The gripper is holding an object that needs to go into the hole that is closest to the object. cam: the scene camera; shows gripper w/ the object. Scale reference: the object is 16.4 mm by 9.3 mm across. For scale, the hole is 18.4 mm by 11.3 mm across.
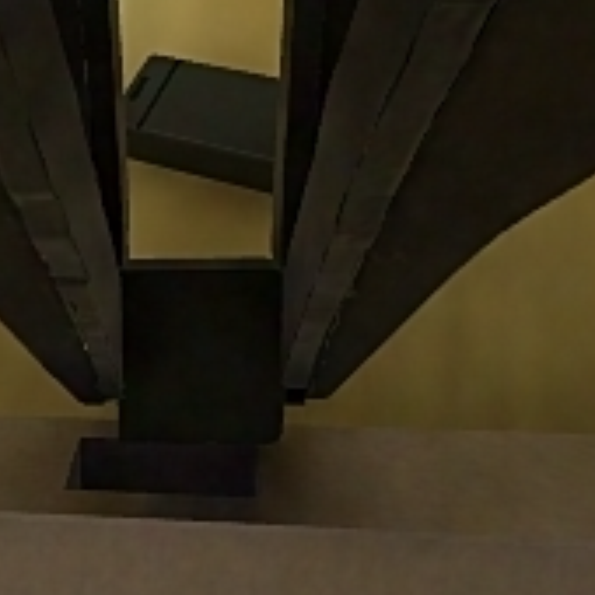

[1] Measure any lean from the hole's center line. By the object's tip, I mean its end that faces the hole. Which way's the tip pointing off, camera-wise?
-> Toward the camera.
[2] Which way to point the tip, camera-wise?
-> Away from the camera.
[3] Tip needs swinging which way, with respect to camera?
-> Away from the camera.
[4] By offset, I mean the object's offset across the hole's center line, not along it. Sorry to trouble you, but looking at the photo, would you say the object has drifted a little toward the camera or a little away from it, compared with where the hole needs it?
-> away
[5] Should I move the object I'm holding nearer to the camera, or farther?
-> I should move it nearer.
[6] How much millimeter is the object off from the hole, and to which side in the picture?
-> 3.4 mm to the right
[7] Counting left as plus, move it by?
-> 3.4 mm
